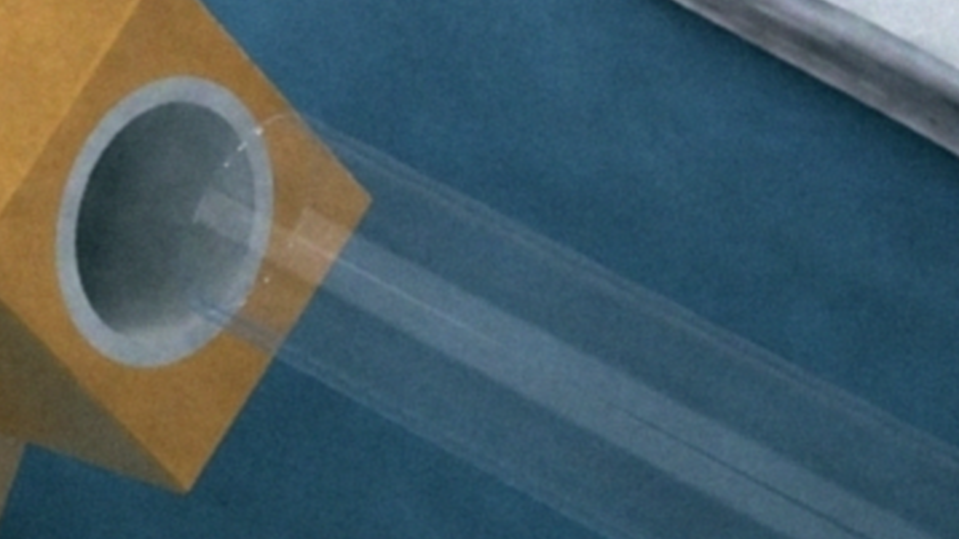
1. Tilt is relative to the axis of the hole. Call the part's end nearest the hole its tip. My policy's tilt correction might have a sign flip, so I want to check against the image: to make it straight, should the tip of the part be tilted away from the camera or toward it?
The tip should be tilted away from the camera.
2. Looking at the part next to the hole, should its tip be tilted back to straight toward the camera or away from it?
Its tip should be tilted back away from the camera.
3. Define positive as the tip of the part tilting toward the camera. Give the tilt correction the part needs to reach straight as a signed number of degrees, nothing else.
-17
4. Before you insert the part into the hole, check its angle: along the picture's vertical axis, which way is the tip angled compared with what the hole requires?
Up
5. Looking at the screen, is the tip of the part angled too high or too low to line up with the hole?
Too high
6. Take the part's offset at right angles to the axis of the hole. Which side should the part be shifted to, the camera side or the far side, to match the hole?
The camera side, 3.3 mm.
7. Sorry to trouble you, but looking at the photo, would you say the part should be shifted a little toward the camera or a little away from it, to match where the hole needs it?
toward
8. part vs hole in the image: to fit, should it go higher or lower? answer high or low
low
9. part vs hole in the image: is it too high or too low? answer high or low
high
